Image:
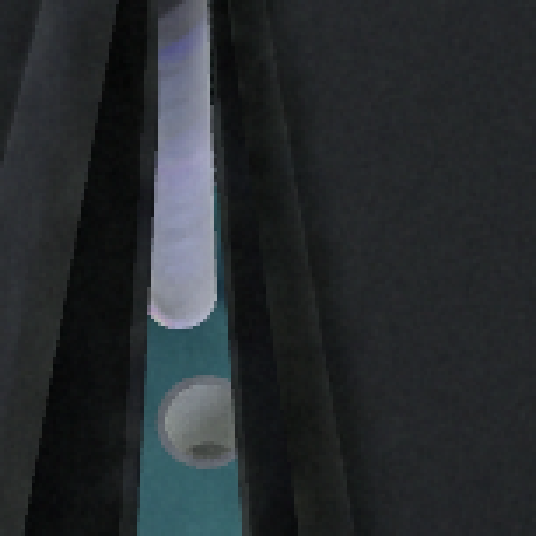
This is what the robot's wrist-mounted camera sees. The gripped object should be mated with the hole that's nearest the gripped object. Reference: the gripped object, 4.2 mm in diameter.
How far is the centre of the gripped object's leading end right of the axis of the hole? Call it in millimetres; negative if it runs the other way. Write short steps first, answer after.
Leading end at (179, 299), hole at (205, 421)
Gap along the axis ≈ 22.0 mm
Pushed straight in, it lands at (190, 450)
Its miss has a component of 17.1 px left
Scale that way ≈ 14.78 px/mm
Offset = 17.1 / 14.78 = 1.2 mm
So: -1.2

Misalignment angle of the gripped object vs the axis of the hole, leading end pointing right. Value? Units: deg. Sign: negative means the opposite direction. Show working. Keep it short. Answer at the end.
Leading end at (179, 299)
20 mm back along its center line: (168, 112)
If it were straight, that would be at (166, 108)
The difference has a component of 2.0 px right
At about 20.65 px/mm, that's 2.0 / 20.65 = 0.1 mm
Its back end leans asin(0.1 / 20) = 0° that way
So: 0

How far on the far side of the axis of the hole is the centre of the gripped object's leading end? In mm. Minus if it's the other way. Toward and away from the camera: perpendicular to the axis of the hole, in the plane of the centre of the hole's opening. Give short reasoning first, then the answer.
Leading end at (179, 299), hole at (205, 421)
Gap along the axis ≈ 22.0 mm
Pushed straight in, it lands at (190, 450)
Its miss has a component of 28.3 px toward the camera
Scale that way ≈ 14.08 px/mm
Offset = 28.3 / 14.08 = 2.0 mm
So: -2.0
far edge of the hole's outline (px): (203, 384)
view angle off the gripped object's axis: 26 degrees
